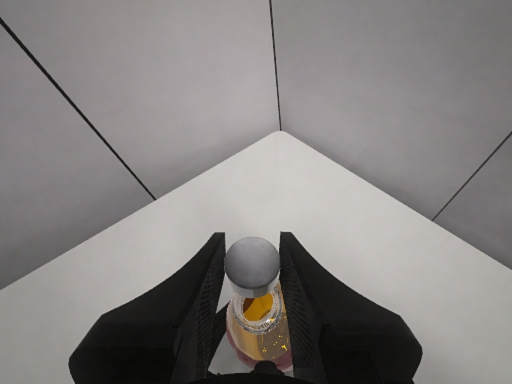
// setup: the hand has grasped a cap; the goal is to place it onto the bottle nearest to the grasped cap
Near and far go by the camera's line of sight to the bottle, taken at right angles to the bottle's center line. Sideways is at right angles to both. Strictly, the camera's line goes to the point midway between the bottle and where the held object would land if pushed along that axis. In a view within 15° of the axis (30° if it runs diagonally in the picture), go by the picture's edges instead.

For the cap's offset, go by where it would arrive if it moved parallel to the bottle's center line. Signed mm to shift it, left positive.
6.8 mm
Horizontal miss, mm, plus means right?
6.8 mm
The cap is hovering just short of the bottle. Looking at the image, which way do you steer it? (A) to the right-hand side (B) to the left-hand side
B
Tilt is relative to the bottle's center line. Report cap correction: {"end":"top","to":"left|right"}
{"end":"top","to":"left"}
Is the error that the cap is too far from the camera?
Yes
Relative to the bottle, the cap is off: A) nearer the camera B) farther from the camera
B
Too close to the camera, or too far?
Too far.
